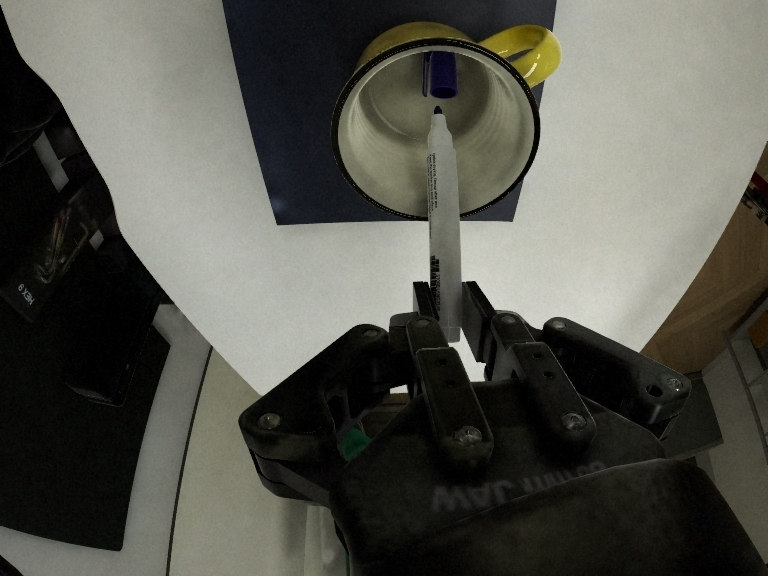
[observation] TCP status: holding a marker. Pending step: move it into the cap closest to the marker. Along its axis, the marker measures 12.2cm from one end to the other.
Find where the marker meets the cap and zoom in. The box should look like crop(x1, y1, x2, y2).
crop(400, 40, 500, 140)
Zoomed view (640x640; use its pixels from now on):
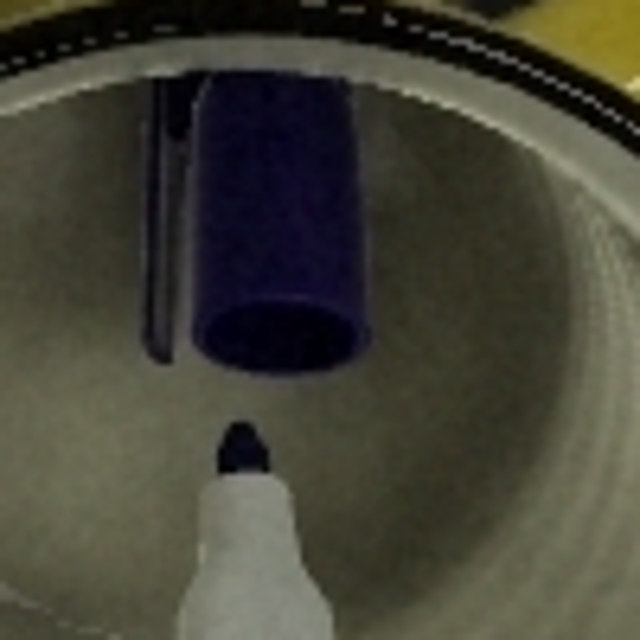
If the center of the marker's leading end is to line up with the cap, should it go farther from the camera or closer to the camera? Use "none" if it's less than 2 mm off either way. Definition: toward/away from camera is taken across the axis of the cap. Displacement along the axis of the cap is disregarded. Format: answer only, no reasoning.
Farther
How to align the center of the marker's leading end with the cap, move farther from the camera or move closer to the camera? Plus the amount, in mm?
3.1 mm farther
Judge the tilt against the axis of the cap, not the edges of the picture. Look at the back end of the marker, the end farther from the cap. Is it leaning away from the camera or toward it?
Toward it
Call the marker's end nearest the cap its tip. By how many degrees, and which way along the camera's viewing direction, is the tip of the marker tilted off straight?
7° away from the camera
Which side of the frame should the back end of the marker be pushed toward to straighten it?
Left
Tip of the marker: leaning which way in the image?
Left
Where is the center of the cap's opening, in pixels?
[280, 338]
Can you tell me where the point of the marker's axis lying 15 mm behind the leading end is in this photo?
[251, 571]
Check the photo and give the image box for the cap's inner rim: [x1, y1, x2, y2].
[204, 301, 357, 372]
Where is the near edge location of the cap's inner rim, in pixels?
[280, 301]
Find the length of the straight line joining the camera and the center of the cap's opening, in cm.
20.6 cm
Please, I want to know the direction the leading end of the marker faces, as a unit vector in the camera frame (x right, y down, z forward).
[0.00, -1.00, 0.09]
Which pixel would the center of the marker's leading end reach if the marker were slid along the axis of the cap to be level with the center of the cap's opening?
[239, 320]
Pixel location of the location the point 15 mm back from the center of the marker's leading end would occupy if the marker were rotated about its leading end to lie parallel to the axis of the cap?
[241, 581]
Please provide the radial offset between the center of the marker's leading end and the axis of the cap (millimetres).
4.7
